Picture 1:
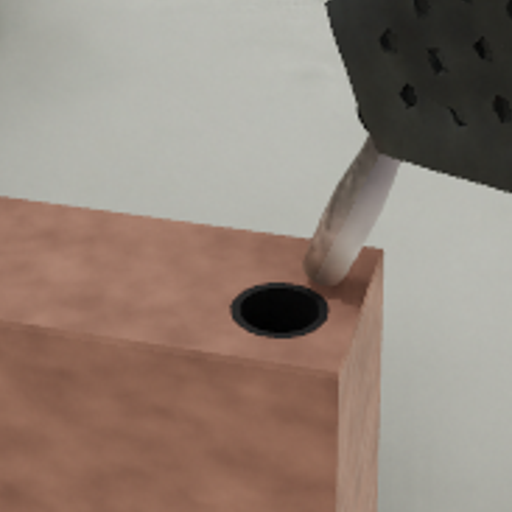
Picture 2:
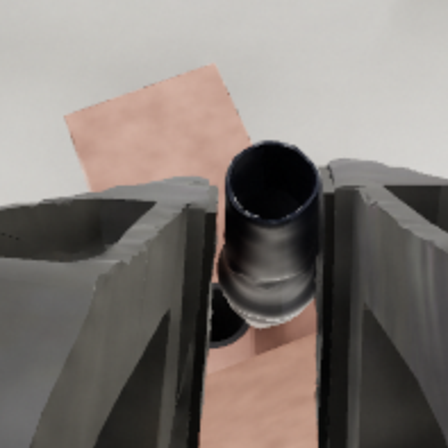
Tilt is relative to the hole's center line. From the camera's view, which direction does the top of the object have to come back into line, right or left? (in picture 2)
Left

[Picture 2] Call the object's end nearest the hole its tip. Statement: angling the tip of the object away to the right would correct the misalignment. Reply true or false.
true

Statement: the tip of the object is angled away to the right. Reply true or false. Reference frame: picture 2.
false

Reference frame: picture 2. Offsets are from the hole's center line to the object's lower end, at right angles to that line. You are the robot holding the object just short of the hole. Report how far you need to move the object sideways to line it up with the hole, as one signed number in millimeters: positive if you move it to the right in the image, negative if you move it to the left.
-4.4 mm

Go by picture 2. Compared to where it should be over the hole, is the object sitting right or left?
right

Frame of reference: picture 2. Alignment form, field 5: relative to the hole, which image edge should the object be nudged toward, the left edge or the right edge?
Left edge

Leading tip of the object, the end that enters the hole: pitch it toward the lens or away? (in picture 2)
Toward the lens

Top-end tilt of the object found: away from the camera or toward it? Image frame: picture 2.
The top end is tilted 19° toward the camera.

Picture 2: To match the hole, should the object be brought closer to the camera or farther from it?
Farther
